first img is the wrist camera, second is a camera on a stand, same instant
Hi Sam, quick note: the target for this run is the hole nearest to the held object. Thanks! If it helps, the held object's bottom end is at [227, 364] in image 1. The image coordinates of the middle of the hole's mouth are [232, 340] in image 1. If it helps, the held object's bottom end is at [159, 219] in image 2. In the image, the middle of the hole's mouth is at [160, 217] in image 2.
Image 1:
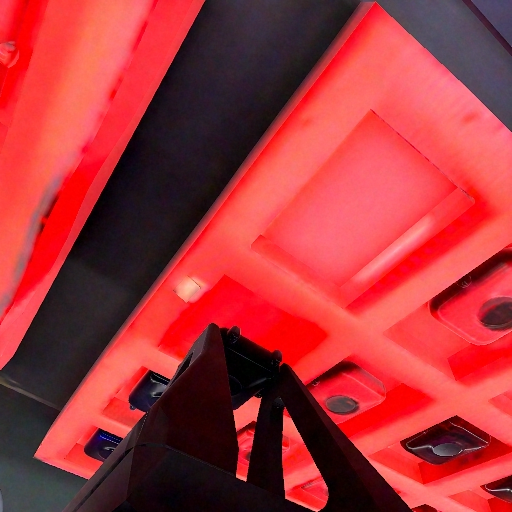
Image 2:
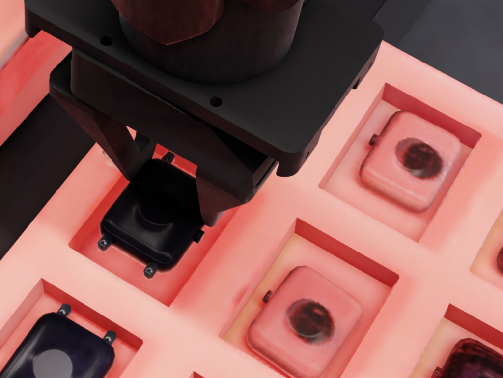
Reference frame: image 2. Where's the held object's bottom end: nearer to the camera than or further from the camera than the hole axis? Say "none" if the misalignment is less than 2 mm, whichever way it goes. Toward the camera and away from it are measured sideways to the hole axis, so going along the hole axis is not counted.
nearer

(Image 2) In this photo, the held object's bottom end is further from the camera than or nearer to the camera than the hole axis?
nearer
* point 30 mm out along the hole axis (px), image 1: [220, 398]
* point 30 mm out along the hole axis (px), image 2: [161, 183]
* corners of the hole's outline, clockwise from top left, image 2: [154, 133], [251, 191], [168, 309], [66, 245]
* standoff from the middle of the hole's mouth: 9.7 mm
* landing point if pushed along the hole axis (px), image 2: [159, 229]
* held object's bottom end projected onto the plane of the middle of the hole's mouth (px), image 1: [230, 347]

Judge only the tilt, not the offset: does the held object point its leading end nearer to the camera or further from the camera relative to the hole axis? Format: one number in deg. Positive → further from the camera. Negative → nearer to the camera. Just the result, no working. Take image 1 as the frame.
1
